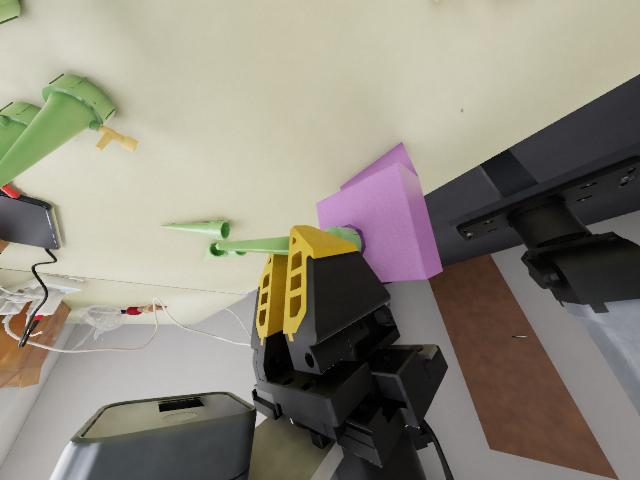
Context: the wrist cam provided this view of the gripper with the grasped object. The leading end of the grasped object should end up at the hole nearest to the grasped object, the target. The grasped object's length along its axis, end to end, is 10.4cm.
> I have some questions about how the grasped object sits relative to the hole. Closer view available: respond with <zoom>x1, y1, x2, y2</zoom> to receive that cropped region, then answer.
<zoom>220, 170, 400, 350</zoom>
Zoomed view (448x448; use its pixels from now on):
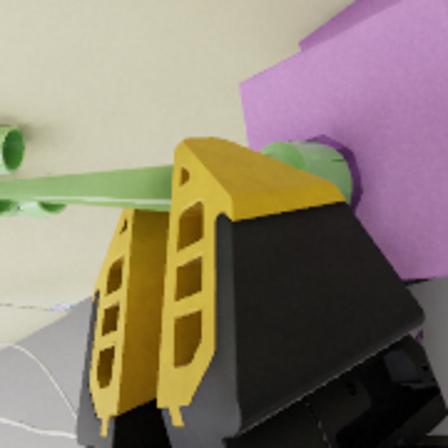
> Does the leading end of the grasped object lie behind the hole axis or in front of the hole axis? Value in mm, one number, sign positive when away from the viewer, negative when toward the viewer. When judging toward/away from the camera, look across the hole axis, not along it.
-2.8
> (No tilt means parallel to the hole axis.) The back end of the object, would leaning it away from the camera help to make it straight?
No
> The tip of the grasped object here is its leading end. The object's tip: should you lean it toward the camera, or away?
away
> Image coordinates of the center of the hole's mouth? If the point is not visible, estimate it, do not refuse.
(318, 184)
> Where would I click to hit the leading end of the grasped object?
(318, 186)
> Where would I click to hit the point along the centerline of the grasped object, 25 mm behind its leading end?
(266, 186)
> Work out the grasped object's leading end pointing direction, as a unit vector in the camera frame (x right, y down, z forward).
[0.77, 0.01, 0.64]
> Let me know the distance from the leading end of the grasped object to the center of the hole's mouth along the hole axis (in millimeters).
3.8 mm
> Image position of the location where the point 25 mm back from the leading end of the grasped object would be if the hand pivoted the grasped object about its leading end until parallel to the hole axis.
(272, 186)
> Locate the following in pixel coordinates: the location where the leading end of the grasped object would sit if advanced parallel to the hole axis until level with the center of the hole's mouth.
(324, 186)
